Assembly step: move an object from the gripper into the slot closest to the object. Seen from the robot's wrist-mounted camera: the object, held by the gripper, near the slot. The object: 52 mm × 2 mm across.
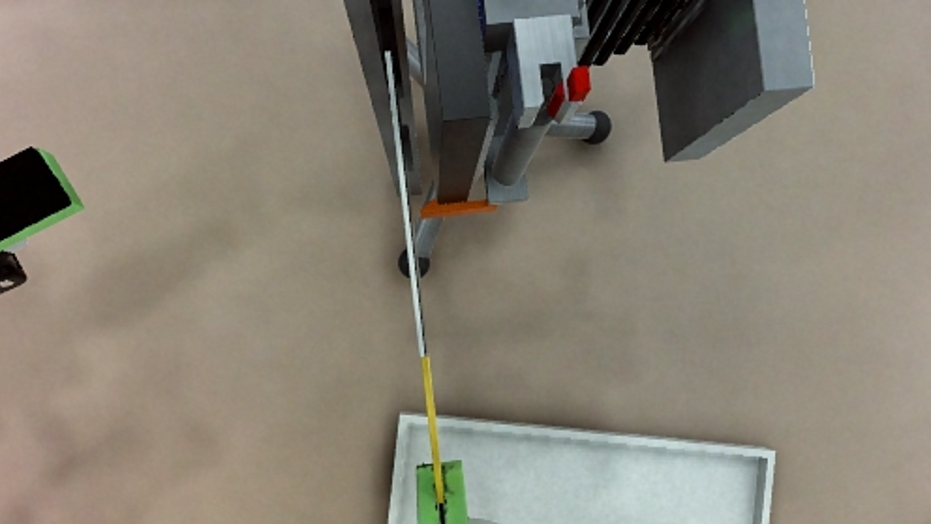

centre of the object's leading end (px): (396, 100)
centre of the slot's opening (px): (389, 55)
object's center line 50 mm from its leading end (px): (412, 245)
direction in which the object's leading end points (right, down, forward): [-0.11, -0.99, 0.02]
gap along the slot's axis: 15 mm
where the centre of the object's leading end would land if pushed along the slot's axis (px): (390, 58)
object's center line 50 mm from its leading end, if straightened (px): (414, 245)

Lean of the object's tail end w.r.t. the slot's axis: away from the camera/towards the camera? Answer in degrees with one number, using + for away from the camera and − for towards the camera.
-1

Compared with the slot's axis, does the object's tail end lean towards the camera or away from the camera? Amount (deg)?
towards, 1 degree
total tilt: 1 degree
